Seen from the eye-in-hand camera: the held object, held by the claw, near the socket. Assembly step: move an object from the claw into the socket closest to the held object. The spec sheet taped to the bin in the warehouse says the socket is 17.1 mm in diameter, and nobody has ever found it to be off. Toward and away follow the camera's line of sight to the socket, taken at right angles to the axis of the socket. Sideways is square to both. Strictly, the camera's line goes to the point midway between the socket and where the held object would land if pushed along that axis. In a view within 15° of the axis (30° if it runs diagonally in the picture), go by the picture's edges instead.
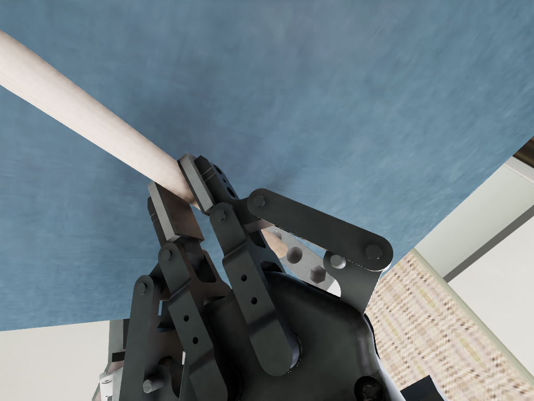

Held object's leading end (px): (281, 250)
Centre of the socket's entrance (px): (294, 255)
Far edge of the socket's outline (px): (288, 251)
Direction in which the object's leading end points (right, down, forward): [0.48, 0.44, 0.76]
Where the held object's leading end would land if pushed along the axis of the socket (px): (296, 260)
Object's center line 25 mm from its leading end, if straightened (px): (266, 240)
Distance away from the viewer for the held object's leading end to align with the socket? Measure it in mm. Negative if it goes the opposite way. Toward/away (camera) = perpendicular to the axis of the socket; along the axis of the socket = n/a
5.2
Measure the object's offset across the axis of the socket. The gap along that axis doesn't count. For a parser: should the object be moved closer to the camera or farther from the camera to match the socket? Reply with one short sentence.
It should be moved farther from the camera.
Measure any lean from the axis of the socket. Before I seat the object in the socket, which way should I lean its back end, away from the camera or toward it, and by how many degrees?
Away from the camera, by 4 degrees.
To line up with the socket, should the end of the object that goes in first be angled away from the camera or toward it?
toward
